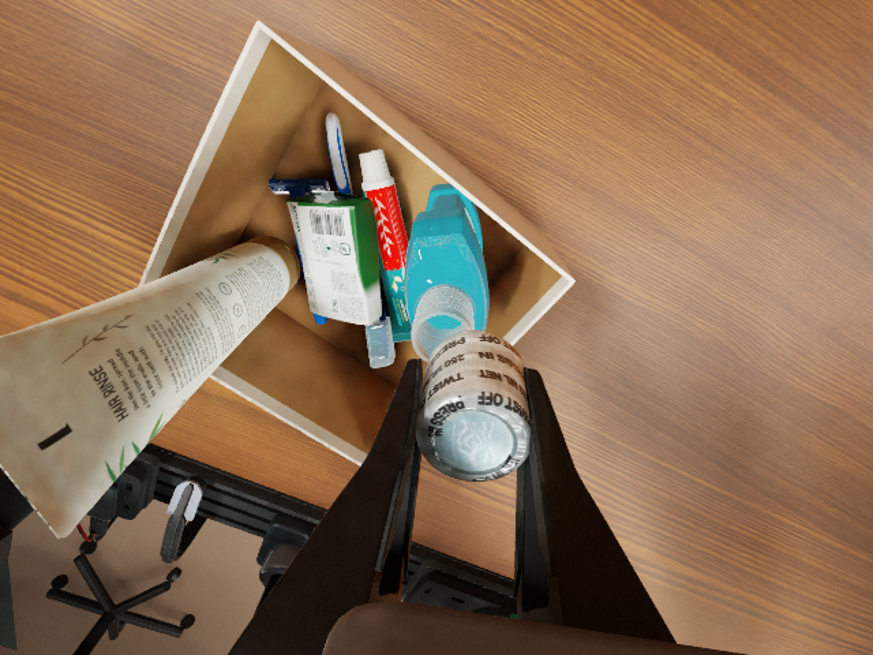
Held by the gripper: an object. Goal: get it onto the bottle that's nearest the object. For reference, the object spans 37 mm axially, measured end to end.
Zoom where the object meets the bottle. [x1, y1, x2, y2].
[380, 270, 580, 470]
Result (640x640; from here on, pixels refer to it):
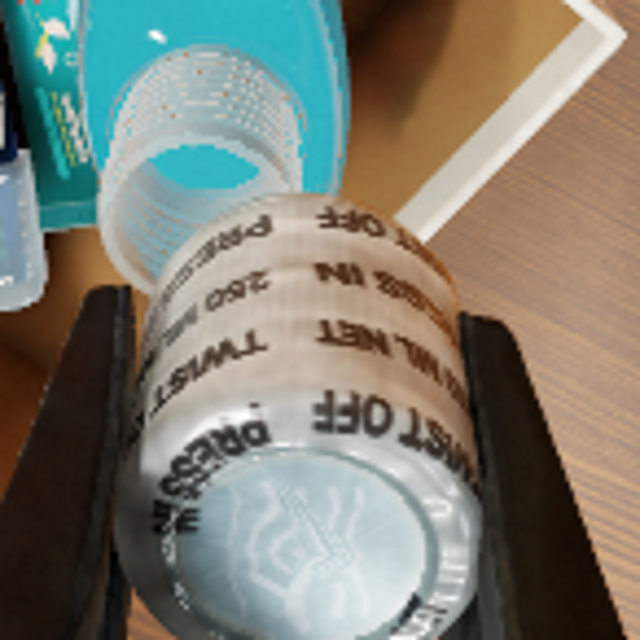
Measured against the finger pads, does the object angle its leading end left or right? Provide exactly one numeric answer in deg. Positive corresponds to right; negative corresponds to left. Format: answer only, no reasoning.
-1
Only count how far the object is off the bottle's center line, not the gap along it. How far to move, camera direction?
1.1 mm toward the camera.
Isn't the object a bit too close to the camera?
No
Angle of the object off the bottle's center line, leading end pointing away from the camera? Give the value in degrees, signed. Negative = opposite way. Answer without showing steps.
0
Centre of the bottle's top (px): [197, 224]
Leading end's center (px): [303, 314]
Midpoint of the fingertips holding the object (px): [307, 341]
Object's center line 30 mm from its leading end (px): [298, 502]
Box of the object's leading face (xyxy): [158, 185, 451, 431]
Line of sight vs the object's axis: 33°
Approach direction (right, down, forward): [0.07, -0.45, 0.89]
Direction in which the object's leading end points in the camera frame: [0.10, -0.45, 0.89]
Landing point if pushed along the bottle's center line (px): [301, 237]
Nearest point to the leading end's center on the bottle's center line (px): [188, 299]
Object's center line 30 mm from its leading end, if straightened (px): [308, 500]
